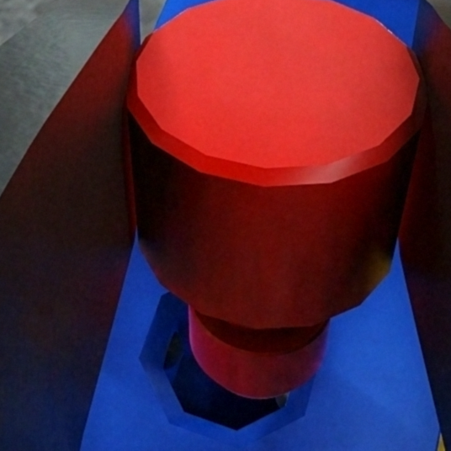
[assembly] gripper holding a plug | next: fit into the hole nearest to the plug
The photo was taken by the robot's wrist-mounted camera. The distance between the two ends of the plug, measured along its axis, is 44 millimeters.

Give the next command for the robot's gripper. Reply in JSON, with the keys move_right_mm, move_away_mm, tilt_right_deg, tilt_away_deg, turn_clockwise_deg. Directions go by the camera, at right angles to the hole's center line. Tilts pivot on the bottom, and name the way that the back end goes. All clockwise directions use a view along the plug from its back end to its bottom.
{"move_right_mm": -3.1, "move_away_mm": 2.0, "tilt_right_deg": 2, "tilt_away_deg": -16, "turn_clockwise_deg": 0}
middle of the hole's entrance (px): [230, 353]
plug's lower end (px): [256, 354]
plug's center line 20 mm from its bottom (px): [262, 247]
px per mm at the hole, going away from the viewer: 7.6
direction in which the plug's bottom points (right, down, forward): [0.06, 0.74, 0.67]
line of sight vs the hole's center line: 17°
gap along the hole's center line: 7 mm
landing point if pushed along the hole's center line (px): [253, 371]
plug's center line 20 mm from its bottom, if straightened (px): [264, 295]
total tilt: 16°
